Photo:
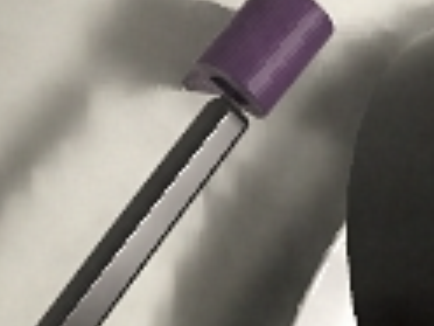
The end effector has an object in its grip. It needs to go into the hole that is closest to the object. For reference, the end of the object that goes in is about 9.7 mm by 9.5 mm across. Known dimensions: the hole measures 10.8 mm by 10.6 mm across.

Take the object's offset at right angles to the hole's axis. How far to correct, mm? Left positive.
3.3 mm
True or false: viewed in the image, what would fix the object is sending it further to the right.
False
